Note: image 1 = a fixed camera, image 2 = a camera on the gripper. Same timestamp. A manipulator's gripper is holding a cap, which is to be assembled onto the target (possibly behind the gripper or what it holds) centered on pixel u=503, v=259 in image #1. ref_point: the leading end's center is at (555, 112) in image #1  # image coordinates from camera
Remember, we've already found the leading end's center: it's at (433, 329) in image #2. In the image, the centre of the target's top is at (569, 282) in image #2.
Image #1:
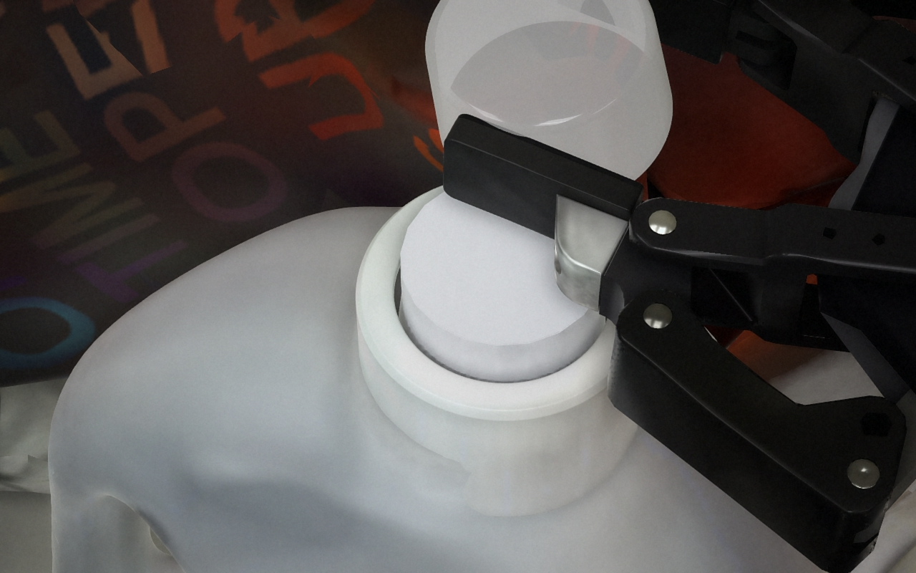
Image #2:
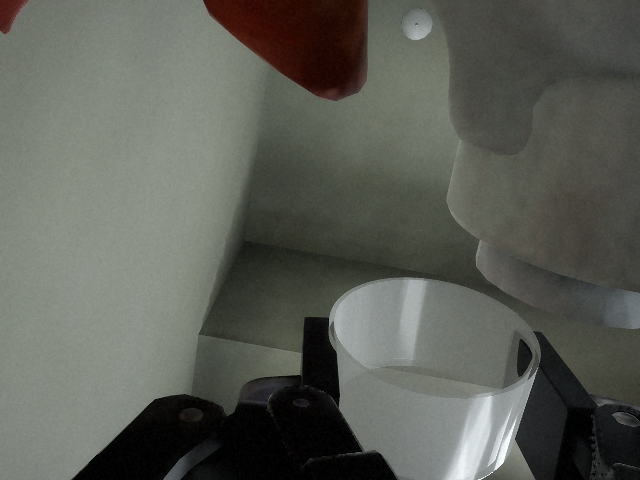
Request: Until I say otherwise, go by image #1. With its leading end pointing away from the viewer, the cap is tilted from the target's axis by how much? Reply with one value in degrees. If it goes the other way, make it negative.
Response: 2
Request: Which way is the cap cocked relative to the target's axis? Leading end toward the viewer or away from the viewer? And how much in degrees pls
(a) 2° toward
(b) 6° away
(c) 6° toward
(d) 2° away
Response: d
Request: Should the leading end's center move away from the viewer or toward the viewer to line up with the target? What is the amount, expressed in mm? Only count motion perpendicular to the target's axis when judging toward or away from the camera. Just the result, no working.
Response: 24 mm toward
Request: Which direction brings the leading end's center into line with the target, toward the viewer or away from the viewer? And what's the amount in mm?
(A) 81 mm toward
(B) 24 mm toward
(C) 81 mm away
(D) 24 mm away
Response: B
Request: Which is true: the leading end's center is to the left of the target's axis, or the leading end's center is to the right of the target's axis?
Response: right
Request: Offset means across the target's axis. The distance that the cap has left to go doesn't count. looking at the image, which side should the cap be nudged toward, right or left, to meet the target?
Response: left
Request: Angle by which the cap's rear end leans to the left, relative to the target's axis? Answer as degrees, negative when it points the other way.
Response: 7
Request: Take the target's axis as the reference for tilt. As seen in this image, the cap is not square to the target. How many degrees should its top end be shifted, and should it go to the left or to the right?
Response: 7 degrees, to the right
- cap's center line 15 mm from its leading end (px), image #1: (546, 67)
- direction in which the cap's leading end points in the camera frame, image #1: [0.13, 0.53, 0.84]
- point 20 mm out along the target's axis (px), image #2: (543, 363)
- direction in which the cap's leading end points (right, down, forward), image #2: [0.08, -0.89, -0.45]
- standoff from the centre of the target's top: 16 mm
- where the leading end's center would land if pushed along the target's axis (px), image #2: (449, 263)
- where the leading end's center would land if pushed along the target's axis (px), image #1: (553, 160)
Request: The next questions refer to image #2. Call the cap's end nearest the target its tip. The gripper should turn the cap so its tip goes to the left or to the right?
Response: So the tip goes to the right.
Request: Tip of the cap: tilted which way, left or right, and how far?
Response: 3° to the left
